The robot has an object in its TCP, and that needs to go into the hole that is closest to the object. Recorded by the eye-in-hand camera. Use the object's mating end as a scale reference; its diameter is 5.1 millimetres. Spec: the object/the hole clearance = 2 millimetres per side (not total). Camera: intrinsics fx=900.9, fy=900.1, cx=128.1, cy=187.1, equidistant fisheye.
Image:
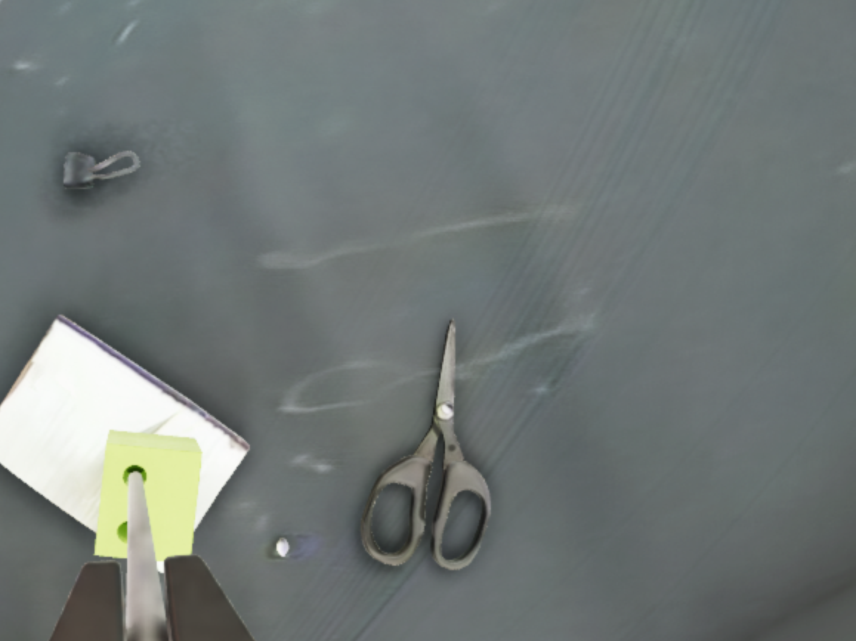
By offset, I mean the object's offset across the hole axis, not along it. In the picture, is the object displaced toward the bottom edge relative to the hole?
No
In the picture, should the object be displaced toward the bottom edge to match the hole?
Yes
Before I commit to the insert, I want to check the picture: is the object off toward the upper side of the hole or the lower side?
It's off toward the upper side in the picture.
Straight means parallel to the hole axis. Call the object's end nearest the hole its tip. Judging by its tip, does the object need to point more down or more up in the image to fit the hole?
up
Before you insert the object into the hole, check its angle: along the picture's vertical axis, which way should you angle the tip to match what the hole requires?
Up
